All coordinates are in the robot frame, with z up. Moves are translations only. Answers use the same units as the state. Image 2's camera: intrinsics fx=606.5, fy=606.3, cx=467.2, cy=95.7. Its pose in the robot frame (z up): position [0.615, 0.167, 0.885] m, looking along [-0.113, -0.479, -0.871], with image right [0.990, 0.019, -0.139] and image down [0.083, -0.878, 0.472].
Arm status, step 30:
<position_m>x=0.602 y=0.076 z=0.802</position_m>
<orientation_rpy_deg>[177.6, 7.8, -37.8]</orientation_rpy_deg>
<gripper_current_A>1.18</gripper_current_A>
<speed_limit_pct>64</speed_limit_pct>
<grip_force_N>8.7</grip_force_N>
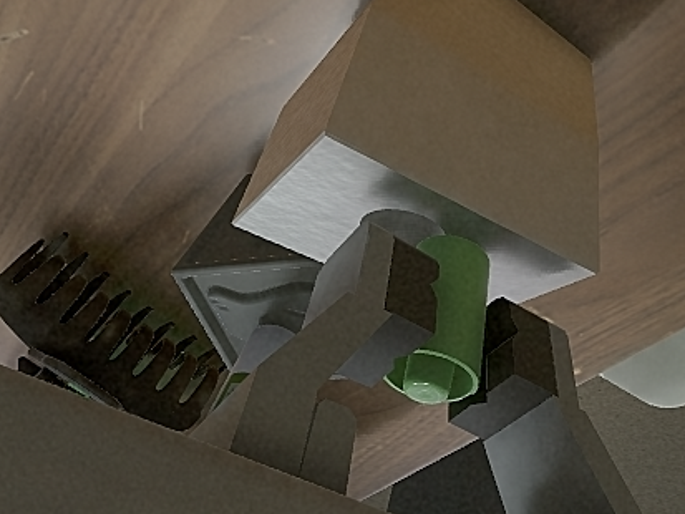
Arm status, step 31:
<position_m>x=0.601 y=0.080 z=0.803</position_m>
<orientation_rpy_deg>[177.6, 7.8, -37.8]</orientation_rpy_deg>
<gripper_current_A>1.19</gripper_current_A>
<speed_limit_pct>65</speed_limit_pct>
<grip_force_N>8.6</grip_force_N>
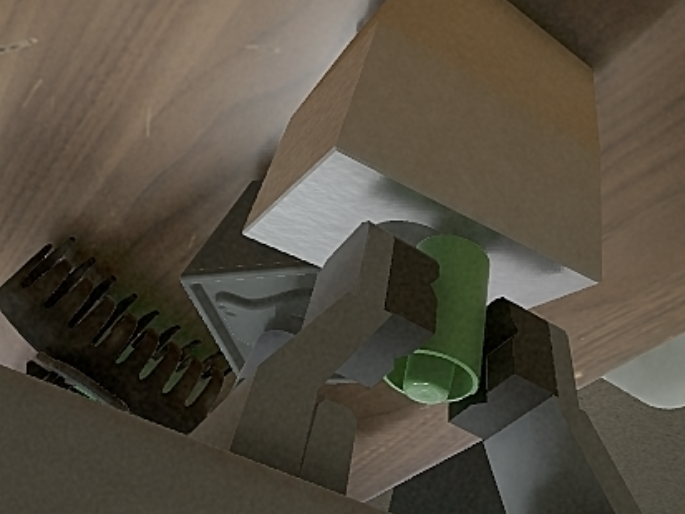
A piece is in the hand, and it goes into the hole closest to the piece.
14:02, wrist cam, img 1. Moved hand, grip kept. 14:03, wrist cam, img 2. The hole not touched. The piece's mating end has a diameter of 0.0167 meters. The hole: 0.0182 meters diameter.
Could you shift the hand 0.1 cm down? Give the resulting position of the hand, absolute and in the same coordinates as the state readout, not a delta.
x=0.601 y=0.080 z=0.802
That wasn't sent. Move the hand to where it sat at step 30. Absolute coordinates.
x=0.602 y=0.076 z=0.802
